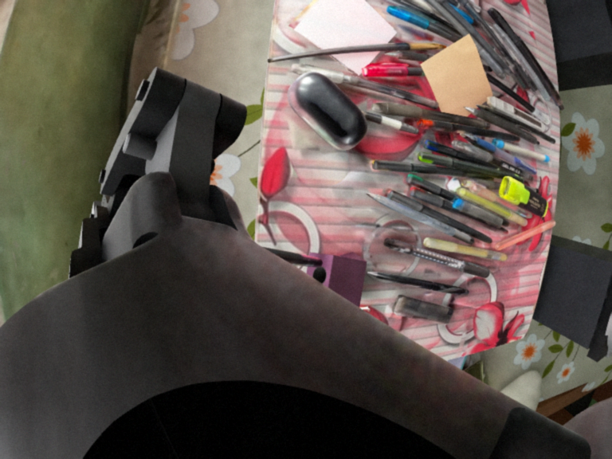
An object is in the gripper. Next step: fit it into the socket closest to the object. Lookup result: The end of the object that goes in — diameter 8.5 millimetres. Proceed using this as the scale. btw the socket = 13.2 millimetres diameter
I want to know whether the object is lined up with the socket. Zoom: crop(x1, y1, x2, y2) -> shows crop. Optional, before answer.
crop(260, 210, 360, 310)
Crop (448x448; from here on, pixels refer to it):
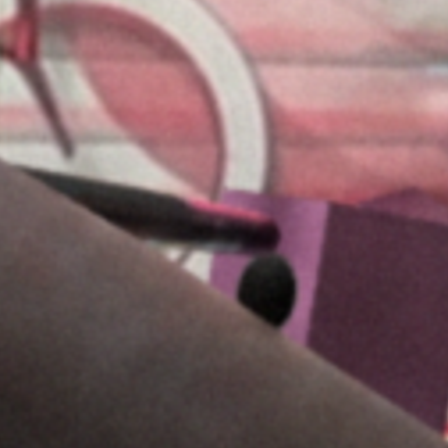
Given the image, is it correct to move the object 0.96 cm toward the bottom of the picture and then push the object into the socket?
Not yet. Swing the object's rear end 3 degrees to the near side, pivoting on its leading end. Then make that move, and push it straight in.
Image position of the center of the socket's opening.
(266, 293)
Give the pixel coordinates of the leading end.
(269, 237)
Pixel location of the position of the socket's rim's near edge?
(295, 298)
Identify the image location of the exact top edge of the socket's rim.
(272, 254)
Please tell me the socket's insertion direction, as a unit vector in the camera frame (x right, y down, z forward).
[0.71, 0.19, 0.68]
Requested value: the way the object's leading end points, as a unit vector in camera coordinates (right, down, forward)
[0.74, 0.19, 0.64]
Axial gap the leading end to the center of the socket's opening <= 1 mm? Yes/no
yes
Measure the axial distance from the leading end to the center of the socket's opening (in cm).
0.05 cm
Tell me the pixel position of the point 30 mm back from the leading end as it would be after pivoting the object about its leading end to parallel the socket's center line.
(139, 215)
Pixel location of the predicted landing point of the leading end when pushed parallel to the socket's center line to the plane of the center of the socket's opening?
(271, 237)
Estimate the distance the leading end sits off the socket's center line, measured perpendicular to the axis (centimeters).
0.96 cm
